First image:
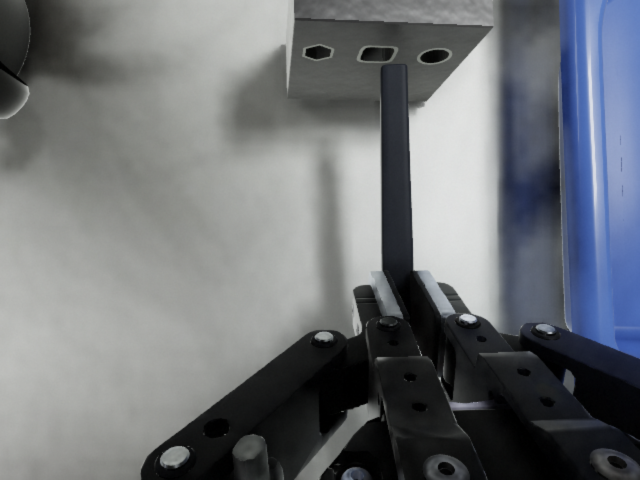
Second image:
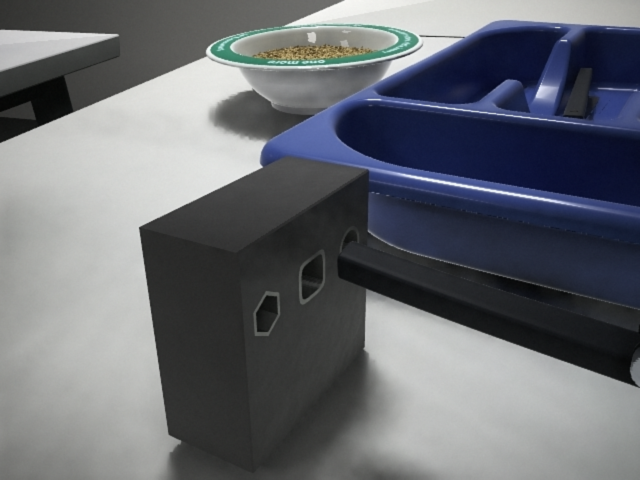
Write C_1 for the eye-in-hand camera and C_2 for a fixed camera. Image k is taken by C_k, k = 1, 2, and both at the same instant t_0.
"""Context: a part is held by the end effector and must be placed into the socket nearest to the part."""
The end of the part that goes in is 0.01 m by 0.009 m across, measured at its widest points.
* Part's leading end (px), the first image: (393, 67)
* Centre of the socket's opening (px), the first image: (377, 54)
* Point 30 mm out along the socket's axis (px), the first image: (379, 131)
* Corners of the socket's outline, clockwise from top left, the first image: (364, 47), (396, 48), (388, 61), (359, 60)
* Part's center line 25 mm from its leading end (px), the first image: (394, 135)
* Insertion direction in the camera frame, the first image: [-0.02, -1.00, 0.07]
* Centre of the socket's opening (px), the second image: (312, 276)
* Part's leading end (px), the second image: (343, 259)
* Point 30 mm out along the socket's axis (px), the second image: (411, 303)
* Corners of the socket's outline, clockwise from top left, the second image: (301, 268), (322, 251), (323, 284), (302, 303)
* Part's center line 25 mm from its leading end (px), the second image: (427, 286)
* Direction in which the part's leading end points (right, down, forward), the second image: [-0.87, -0.27, 0.41]
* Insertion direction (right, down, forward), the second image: [-0.87, -0.20, 0.46]
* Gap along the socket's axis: 7.6 mm
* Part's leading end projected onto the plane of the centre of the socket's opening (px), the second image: (320, 253)
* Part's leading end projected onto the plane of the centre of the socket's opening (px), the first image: (392, 47)

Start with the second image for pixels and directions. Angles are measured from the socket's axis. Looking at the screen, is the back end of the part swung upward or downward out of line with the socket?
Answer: downward

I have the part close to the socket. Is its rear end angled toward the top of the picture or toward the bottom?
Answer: Bottom

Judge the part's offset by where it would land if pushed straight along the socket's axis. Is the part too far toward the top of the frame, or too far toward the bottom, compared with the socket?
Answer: Too far toward the top

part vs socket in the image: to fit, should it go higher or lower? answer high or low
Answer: low

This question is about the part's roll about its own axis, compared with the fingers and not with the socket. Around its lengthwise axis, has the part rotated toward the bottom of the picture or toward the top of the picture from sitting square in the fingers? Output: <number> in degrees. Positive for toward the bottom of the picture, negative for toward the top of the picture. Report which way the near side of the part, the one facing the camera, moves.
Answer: 4.0

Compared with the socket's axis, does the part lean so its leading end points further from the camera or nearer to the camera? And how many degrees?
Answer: 3.0° nearer

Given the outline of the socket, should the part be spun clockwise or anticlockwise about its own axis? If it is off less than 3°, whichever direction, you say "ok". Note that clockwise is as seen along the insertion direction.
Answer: Clockwise

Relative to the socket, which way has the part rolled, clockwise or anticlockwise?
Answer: Anticlockwise

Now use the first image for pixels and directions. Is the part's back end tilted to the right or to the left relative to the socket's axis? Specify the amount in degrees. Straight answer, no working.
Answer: 0.6° left

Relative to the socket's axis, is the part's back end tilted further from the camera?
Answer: Yes

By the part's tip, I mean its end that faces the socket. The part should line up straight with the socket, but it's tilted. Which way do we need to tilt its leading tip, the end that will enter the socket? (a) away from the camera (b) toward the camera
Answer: a
